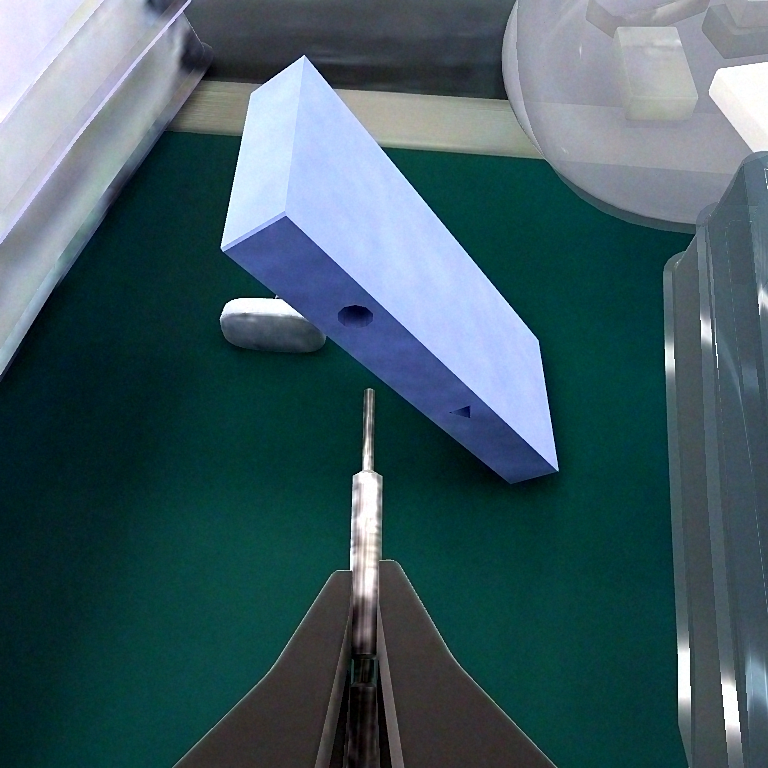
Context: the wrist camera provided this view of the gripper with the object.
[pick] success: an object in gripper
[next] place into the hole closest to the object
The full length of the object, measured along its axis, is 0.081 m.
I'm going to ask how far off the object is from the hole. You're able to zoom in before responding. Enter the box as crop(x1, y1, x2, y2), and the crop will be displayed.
crop(220, 220, 490, 490)
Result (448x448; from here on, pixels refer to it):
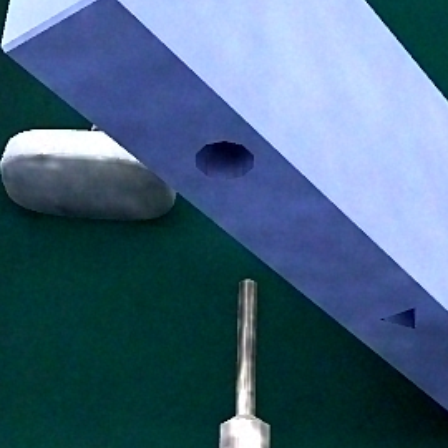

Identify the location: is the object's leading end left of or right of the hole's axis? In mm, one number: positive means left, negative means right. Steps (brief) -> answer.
Leading end at (247, 281), hole at (224, 160)
Gap along the axis ≈ 15.9 mm
Pushed straight in, it lands at (249, 179)
Its miss has a component of 26.0 px right
Scale that way ≈ 7.71 px/mm
Offset = 26.0 / 7.71 = 3.4 mm
Answer: -3.4

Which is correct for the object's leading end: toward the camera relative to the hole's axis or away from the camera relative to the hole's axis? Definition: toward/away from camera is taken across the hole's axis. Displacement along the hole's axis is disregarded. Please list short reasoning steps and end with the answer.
Leading end at (247, 281), hole at (224, 160)
Gap along the axis ≈ 15.9 mm
Pushed straight in, it lands at (249, 179)
Its miss has a component of 18.1 px away from the camera
Scale that way ≈ 4.87 px/mm
Offset = 18.1 / 4.87 = 3.7 mm
Answer: away

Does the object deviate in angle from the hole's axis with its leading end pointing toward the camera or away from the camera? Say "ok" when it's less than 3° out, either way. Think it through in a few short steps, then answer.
If it were straight, the object would be seen about 57° from end-on
It's seen about 62° from end-on
Its rear end leans 62 - 57 = 5° away from the camera, so its leading end points toward the camera
Answer: toward

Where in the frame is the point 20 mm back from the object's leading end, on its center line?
(244, 435)

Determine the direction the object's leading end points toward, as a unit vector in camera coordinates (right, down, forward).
[0.01, -0.88, 0.47]
